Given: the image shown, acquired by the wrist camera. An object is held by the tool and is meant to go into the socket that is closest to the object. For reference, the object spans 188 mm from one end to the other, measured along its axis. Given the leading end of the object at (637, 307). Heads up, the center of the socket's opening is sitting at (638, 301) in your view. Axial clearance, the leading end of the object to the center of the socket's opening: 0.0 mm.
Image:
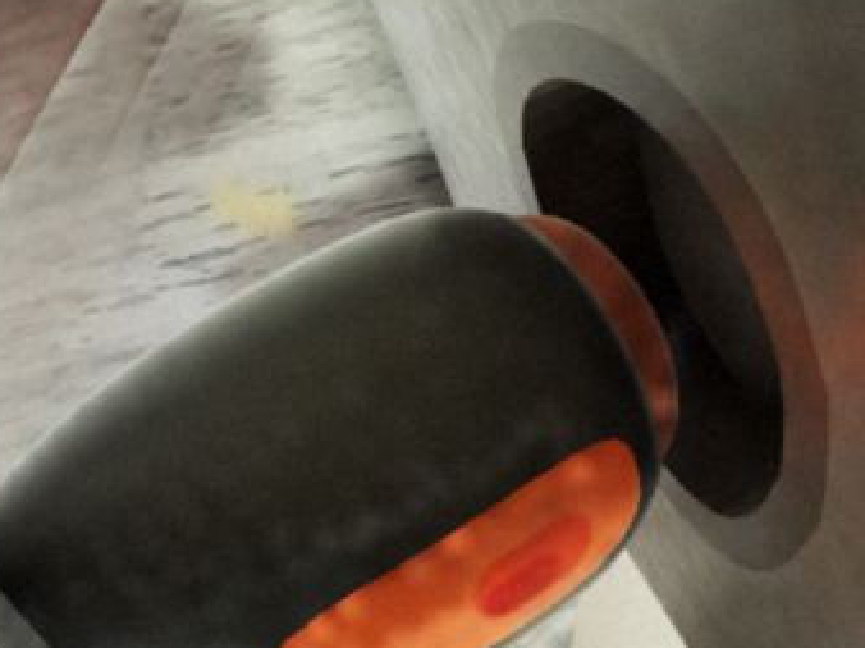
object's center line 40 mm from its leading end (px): (179, 577)
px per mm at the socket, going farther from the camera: 4.8
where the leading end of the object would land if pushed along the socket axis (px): (637, 307)

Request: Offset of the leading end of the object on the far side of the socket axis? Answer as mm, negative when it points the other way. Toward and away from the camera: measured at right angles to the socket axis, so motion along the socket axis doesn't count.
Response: 1

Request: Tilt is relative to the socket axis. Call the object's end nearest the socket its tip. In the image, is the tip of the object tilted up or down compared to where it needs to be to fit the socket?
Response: up
